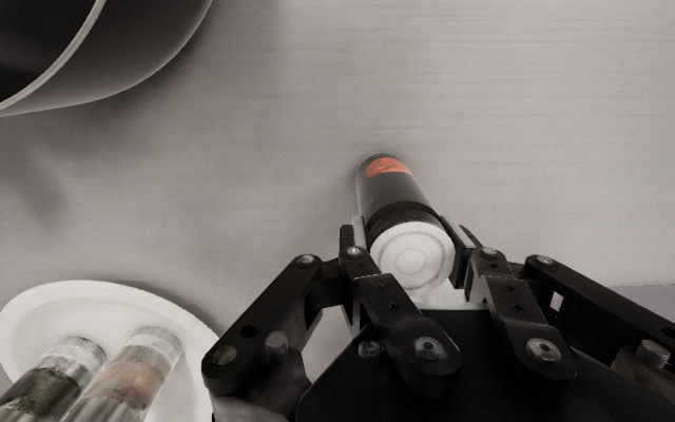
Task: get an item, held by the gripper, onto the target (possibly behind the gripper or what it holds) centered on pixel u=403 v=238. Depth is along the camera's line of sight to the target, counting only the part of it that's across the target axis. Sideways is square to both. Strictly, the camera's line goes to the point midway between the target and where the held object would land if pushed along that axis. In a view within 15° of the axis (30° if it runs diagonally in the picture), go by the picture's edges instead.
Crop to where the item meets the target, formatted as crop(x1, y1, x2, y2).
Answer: crop(330, 140, 490, 300)
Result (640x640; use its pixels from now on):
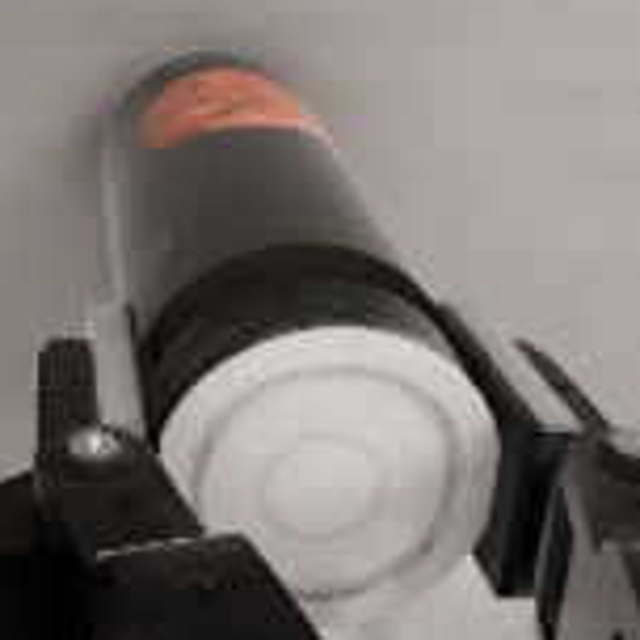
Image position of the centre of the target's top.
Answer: (291, 393)
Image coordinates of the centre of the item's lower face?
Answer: (300, 428)
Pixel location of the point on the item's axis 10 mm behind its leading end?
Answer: (317, 474)
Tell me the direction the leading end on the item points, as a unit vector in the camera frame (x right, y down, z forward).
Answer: [0.00, -0.43, 0.91]
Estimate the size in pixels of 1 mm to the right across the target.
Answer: 8.2
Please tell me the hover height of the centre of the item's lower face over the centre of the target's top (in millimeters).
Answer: 2
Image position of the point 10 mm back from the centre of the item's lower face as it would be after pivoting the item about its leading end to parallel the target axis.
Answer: (316, 474)
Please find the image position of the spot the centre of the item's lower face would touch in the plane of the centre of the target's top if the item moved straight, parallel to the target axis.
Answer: (296, 417)
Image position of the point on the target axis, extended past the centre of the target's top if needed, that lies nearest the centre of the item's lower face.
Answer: (295, 403)
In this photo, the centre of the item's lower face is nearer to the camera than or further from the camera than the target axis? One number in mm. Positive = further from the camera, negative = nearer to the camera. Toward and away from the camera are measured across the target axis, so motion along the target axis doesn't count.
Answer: 4
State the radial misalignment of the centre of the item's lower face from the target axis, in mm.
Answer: 4
